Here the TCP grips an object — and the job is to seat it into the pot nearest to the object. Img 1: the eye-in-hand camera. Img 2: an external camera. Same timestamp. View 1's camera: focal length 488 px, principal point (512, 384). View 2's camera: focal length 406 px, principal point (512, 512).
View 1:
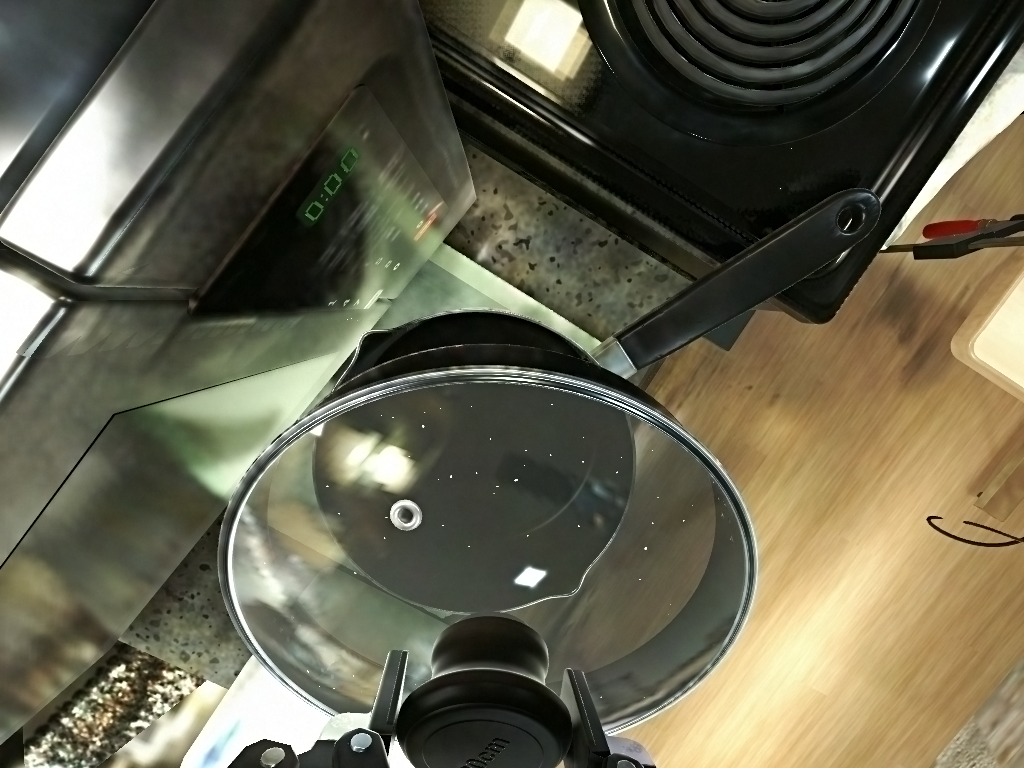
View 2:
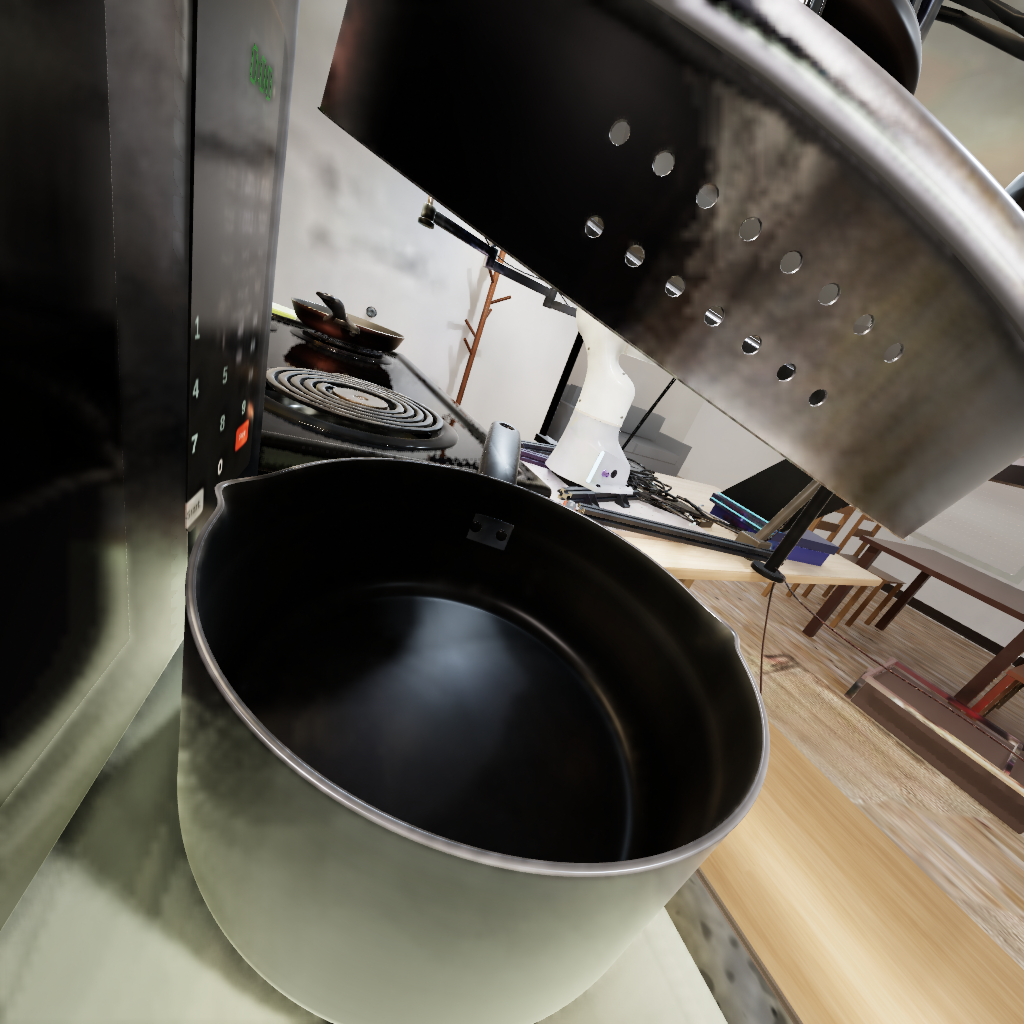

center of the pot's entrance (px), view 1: (477, 470)
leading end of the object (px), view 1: (493, 549)
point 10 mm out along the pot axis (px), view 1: (476, 476)
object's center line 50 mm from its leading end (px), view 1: (489, 654)
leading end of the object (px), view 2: (621, 331)
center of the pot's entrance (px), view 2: (508, 565)
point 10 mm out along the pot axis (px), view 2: (516, 545)
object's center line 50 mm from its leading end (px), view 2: (734, 173)
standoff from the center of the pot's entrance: 96 mm
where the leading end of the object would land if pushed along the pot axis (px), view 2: (524, 559)
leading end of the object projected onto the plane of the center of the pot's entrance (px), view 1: (495, 471)
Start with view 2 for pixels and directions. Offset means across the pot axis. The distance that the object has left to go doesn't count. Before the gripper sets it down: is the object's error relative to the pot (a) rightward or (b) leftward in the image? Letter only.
a
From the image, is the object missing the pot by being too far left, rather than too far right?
No
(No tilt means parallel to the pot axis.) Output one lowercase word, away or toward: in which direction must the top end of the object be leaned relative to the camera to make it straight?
away
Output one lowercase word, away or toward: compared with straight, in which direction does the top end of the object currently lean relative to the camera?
toward
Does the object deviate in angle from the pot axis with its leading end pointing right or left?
left
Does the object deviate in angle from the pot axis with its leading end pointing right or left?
left
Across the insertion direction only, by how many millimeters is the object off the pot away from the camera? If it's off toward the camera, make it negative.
+11 mm
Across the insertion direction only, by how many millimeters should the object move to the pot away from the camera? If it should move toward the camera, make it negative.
-11 mm
